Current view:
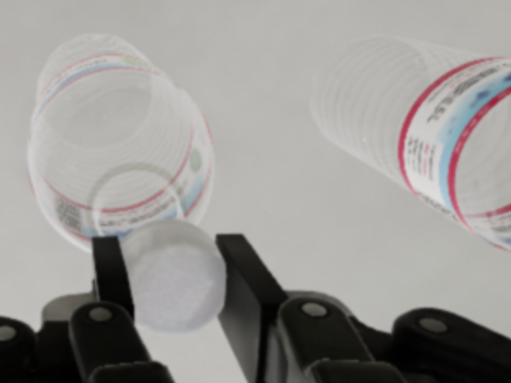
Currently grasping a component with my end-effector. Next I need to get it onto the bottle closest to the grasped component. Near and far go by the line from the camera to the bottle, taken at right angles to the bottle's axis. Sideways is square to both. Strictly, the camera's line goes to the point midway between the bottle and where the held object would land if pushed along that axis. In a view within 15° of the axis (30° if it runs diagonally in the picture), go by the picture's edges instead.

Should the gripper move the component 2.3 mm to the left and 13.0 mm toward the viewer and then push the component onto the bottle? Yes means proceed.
Yes. It's already straight, so go ahead.

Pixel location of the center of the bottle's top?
(141, 225)

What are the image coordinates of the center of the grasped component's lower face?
(166, 268)

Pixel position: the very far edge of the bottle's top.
(154, 262)

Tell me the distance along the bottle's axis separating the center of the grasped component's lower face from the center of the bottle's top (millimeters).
1.7 mm

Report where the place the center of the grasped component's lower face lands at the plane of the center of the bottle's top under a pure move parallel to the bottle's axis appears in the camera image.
(164, 265)
